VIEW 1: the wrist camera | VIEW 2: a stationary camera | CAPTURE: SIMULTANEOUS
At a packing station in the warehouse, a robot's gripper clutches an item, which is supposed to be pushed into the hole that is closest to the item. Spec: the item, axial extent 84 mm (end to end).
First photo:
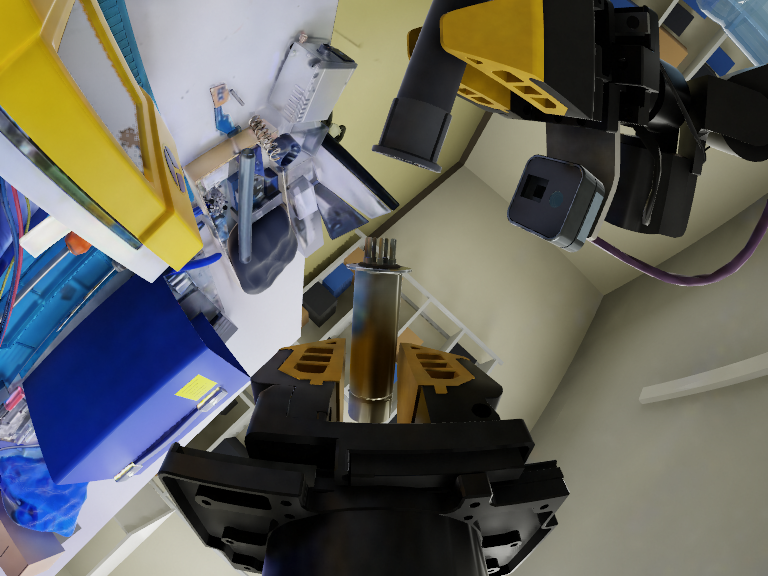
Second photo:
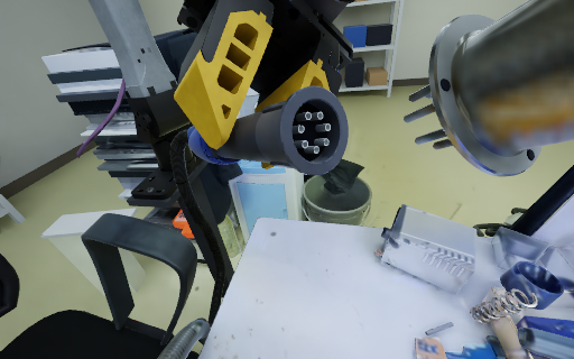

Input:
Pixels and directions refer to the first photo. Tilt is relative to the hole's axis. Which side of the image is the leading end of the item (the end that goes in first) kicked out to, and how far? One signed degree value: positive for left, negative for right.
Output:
14°

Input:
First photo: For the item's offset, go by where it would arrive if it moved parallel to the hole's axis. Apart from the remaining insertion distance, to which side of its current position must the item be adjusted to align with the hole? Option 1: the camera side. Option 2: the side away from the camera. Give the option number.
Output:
1

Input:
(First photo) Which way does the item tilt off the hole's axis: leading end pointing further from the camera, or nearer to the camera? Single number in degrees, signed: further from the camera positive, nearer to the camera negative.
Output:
+12

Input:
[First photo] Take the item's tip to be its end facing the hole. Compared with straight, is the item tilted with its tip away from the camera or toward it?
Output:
It's tilted with its tip away from the camera.
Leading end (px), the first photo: (381, 237)
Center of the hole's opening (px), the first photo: (405, 161)
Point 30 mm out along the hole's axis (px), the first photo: (383, 228)
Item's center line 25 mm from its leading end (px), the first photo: (377, 294)
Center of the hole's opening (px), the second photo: (318, 131)
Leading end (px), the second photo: (425, 120)
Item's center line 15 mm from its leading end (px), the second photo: (504, 89)
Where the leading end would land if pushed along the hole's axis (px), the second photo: (323, 130)
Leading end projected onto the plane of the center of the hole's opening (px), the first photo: (407, 162)

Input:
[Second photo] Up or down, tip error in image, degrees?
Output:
Down 15°

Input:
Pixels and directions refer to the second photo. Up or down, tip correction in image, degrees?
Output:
Up 15°
